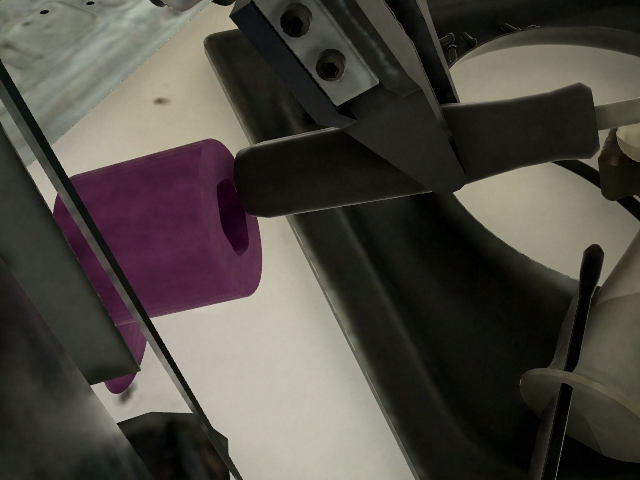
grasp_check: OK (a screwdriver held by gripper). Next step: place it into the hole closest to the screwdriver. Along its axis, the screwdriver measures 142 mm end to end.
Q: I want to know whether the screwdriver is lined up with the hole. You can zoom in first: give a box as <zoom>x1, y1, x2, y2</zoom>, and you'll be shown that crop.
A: <zoom>180, 0, 520, 340</zoom>
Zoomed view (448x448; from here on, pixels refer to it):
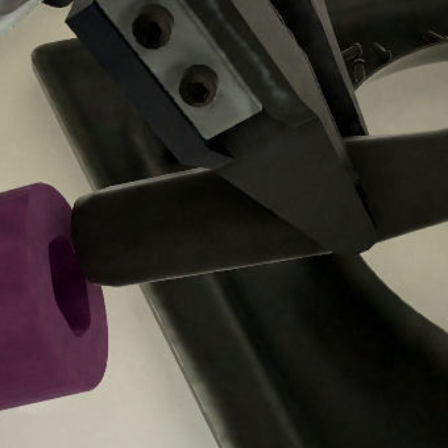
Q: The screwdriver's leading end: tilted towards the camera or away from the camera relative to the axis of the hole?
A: Away
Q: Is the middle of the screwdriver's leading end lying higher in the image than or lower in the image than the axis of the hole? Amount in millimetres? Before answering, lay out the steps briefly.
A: Leading end at (83, 242), hole at (70, 285)
Gap along the axis ≈ 2.9 mm
Pushed straight in, it lands at (69, 246)
Its miss has a component of 38.9 px up in the image
Scale that way ≈ 5.56 px/mm
Offset = 38.9 / 5.56 = 7.0 mm
=> Higher, 7.0 mm
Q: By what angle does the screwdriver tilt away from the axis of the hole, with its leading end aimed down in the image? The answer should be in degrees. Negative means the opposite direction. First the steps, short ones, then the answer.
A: Leading end at (83, 242)
50 mm back along its center line: (355, 191)
If it were straight, that would be at (355, 172)
The difference has a component of 19.0 px down in the image
At about 5.97 px/mm, that's 19.0 / 5.97 = 3.2 mm
Its rear end leans asin(3.2 / 50) = 4° that way, so its leading end points up in the image
=> -4
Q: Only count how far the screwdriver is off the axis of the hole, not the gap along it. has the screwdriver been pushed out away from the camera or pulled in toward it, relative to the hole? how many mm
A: pushed out away from the camera, 5.1 mm
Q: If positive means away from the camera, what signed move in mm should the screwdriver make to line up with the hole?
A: -5.1 mm
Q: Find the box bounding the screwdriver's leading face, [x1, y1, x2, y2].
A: [62, 197, 103, 286]
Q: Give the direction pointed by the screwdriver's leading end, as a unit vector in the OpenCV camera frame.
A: [-0.93, 0.14, 0.33]
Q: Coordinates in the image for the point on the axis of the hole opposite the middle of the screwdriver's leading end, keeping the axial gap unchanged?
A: (85, 282)
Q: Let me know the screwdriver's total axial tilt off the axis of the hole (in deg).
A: 8°
